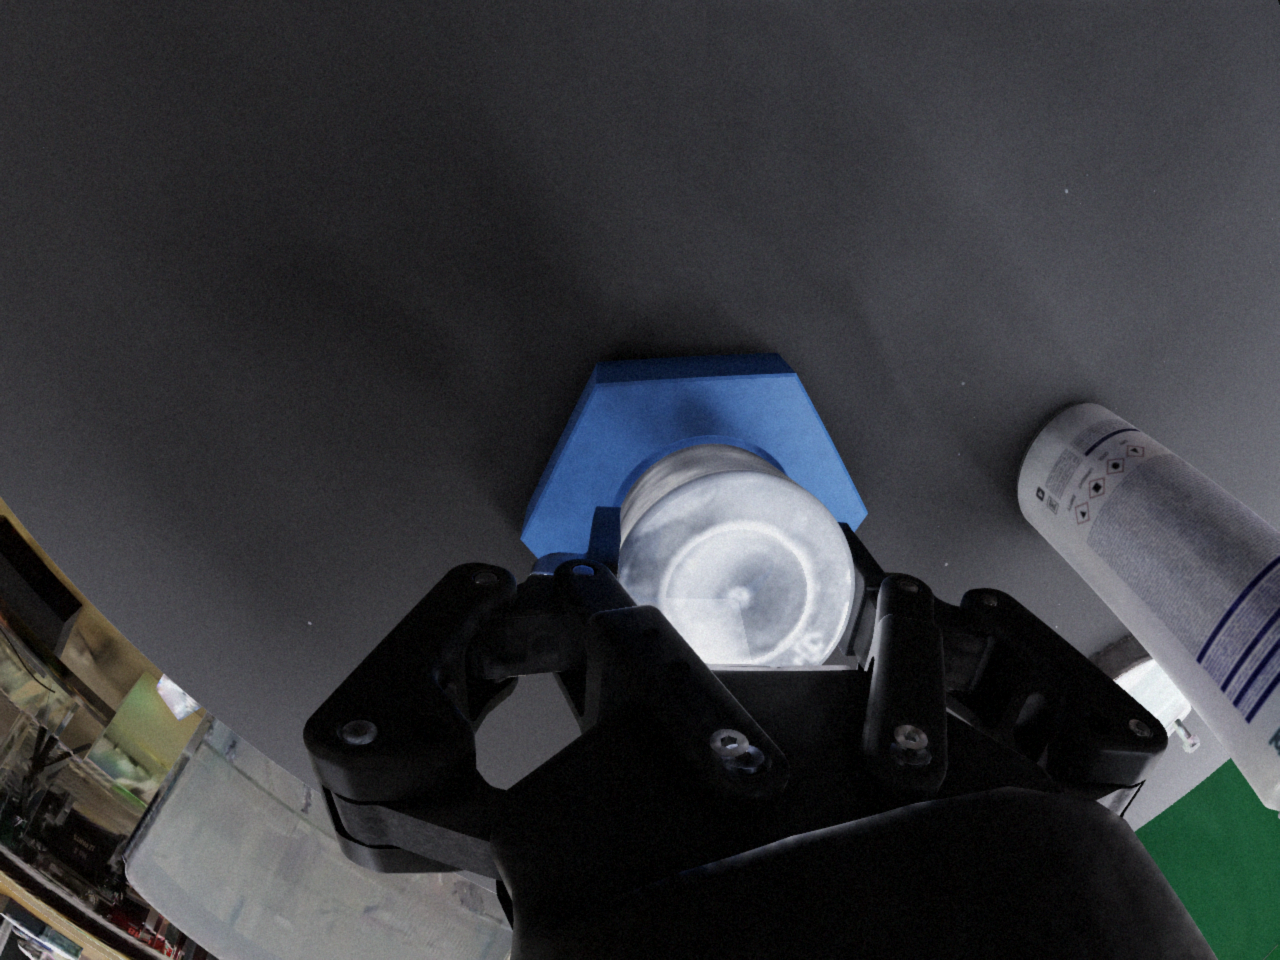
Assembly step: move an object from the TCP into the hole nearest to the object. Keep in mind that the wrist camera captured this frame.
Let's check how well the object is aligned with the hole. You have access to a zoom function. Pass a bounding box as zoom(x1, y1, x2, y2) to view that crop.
zoom(470, 320, 910, 760)
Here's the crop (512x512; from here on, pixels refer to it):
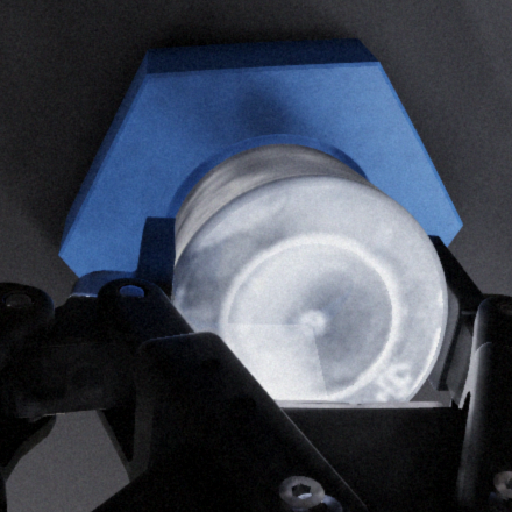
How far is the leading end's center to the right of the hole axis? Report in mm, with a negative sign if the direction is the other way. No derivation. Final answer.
0.4
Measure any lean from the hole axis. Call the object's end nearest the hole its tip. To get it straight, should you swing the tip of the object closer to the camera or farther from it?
closer
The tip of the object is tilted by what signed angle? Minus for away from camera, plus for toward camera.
-18°
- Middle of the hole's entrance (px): (267, 242)
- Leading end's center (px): (273, 262)
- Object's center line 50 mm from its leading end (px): (303, 332)
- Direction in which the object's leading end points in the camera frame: [-0.02, -0.17, 0.98]
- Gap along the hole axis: 9.9 mm
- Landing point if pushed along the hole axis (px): (268, 242)
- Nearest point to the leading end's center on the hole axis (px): (272, 262)
